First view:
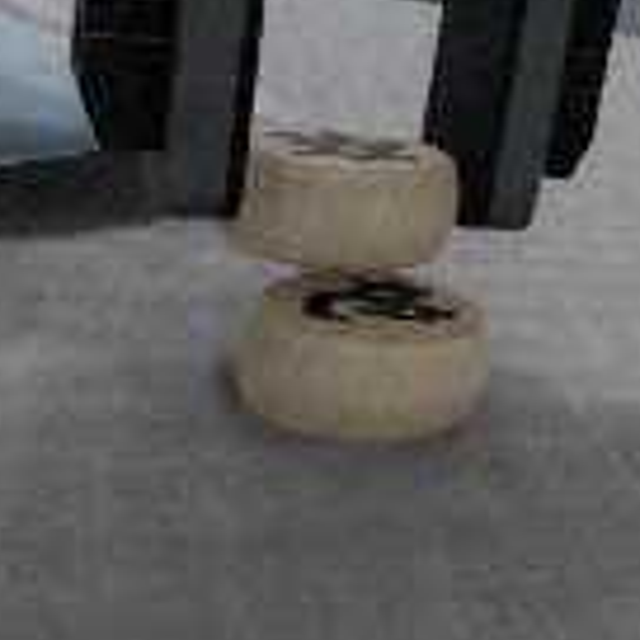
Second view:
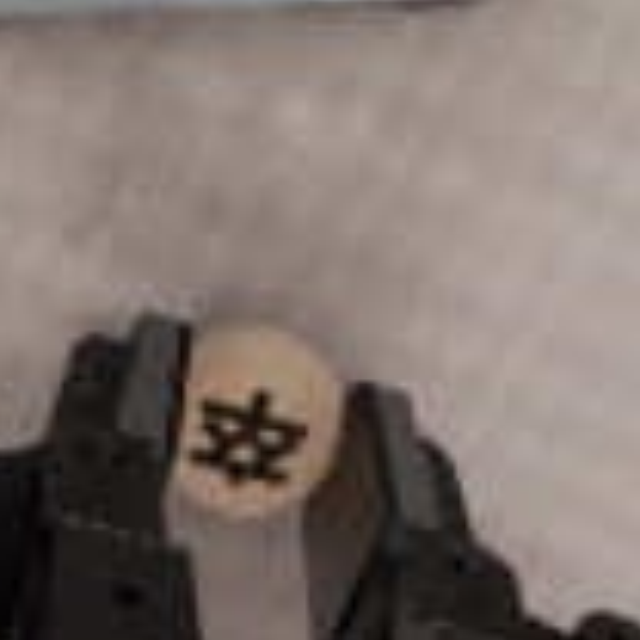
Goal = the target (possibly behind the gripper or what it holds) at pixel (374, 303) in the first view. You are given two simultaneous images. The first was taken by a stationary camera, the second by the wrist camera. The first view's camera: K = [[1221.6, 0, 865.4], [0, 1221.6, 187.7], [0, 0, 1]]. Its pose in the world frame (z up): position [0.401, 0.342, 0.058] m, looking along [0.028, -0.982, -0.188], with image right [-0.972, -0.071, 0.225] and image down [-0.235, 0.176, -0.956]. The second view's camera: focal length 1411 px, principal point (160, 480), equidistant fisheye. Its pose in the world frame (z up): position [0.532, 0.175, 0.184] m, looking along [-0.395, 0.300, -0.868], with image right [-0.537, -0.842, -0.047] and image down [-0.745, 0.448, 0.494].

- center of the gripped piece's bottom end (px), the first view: (332, 241)
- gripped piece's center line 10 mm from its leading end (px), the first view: (344, 152)
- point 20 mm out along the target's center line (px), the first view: (404, 120)
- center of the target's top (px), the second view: (246, 448)
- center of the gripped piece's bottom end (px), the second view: (247, 401)
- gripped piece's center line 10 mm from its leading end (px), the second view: (248, 435)
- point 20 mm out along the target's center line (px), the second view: (246, 523)
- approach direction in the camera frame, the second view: [0.05, -0.49, 0.87]
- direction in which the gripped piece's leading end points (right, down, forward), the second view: [0.05, -0.48, 0.88]
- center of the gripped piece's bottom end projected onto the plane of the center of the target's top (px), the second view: (247, 389)
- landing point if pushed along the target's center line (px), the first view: (327, 274)
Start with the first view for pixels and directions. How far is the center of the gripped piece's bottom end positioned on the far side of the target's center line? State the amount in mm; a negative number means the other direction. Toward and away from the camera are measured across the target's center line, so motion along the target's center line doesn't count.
7.6
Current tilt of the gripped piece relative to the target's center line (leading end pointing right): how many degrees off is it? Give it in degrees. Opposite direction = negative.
1
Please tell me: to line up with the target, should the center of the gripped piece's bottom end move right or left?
right
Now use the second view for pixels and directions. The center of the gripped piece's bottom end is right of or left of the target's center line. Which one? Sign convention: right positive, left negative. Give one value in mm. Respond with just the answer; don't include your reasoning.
0.3
